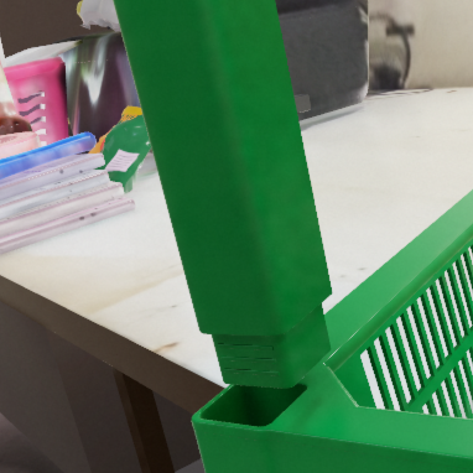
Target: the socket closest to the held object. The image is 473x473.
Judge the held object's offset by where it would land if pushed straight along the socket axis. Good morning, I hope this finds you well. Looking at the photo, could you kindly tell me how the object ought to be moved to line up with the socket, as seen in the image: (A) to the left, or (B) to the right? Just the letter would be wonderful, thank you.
A
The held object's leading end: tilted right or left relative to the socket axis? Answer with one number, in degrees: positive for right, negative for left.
1
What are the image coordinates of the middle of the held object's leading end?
(276, 367)
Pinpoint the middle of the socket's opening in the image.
(253, 401)
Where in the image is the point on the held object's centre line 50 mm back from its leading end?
(215, 100)
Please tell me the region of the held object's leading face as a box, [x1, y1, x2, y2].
[220, 347, 331, 389]
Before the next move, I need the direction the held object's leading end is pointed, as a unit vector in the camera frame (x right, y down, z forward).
[0.21, 0.91, 0.35]
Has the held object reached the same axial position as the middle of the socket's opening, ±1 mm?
No
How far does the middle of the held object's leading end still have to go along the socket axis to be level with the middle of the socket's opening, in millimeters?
6.1 mm
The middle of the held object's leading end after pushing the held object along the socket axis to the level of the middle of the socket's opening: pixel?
(282, 396)
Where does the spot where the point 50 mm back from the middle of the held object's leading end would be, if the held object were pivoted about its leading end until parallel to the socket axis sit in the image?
(219, 99)
